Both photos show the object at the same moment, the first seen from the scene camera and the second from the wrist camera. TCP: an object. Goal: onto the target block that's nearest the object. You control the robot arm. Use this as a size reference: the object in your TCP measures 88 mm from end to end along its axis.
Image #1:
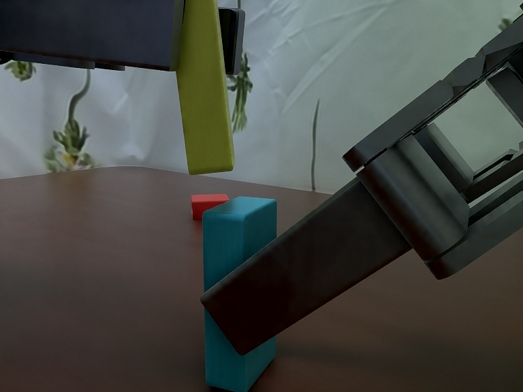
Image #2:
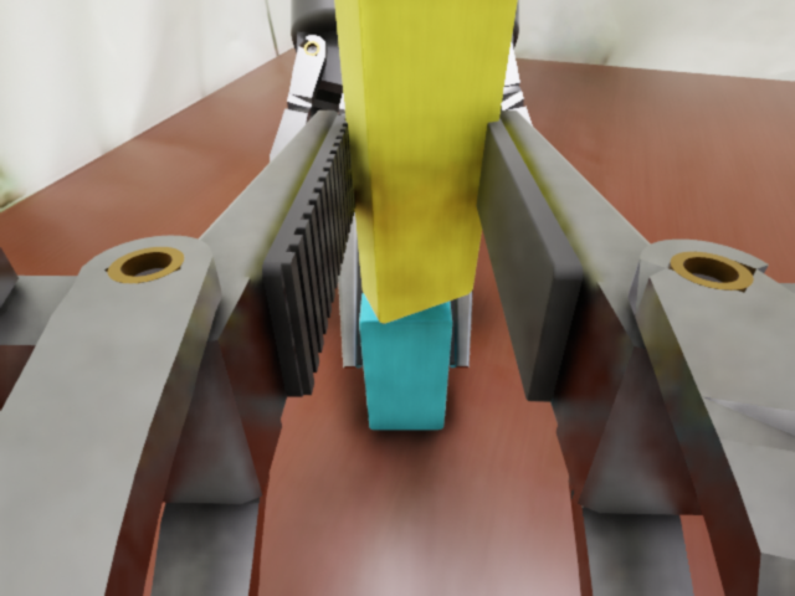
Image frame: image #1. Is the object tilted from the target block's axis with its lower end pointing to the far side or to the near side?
near side
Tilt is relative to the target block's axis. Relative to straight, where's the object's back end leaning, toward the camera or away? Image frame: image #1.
It's leaning away from the camera.
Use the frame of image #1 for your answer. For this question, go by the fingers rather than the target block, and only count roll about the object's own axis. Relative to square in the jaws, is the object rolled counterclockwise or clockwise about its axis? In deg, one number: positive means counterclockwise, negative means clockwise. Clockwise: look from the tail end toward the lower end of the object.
25
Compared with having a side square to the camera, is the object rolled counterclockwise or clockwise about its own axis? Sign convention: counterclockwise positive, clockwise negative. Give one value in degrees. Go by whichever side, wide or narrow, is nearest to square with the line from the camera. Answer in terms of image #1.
-4
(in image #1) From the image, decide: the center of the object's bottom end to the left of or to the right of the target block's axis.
left
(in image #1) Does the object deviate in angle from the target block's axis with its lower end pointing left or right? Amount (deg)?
right, 5°
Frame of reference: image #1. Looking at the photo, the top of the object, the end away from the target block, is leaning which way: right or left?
left
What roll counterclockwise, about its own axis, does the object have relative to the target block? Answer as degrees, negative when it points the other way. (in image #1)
24
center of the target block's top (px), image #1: (241, 204)
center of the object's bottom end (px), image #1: (214, 169)
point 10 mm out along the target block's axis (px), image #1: (241, 173)
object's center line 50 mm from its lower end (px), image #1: (194, 7)
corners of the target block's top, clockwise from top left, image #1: (201, 211), (239, 195), (277, 198), (244, 215)
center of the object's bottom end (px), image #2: (417, 293)
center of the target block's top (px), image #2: (405, 304)
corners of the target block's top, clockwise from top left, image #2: (361, 289), (448, 288), (452, 320), (358, 321)
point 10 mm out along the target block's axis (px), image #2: (405, 280)
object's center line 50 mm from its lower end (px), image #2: (422, 129)
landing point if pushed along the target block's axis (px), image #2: (417, 322)
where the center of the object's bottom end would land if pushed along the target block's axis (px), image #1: (214, 204)
